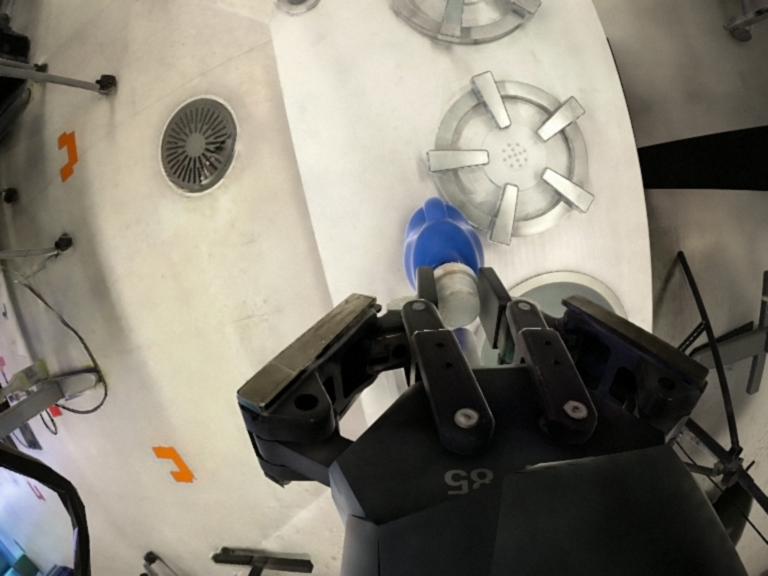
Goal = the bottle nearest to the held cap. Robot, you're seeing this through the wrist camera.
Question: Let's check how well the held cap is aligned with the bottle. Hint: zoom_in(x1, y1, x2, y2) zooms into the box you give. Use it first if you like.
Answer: zoom_in(400, 230, 500, 330)
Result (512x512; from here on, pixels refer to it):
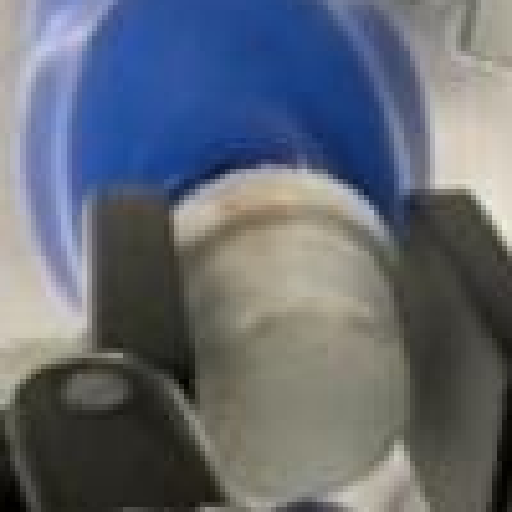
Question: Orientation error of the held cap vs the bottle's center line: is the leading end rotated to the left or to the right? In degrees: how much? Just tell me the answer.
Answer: 4° left
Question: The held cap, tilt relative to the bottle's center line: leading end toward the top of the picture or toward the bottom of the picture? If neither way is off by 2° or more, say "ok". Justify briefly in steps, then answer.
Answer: Leading end at (268, 284)
20 mm back along its center line: (296, 388)
If it were straight, that would be at (285, 339)
The difference has a component of 50.5 px toward the bottom of the picture
At about 11.33 px/mm, that's 50.5 / 11.33 = 4.5 mm
Its tail end leans asin(4.5 / 20) = 13° that way, so its leading end points toward the top of the picture
Answer: up
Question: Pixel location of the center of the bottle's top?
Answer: (249, 238)
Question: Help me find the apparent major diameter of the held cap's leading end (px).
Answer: 260
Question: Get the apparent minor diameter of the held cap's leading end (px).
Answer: 231
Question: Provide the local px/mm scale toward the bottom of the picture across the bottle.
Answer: 9.3
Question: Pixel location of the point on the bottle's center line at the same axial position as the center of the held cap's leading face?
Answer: (262, 281)
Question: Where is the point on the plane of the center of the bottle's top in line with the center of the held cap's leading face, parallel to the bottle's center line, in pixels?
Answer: (254, 241)
